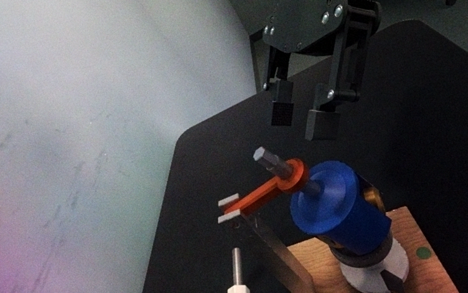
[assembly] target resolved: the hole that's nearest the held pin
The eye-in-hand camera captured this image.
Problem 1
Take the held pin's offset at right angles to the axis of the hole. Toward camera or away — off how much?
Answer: 7 mm toward the camera.

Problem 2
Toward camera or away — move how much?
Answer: 7 mm away from the camera.

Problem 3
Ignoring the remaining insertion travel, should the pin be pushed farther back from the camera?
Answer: Yes.
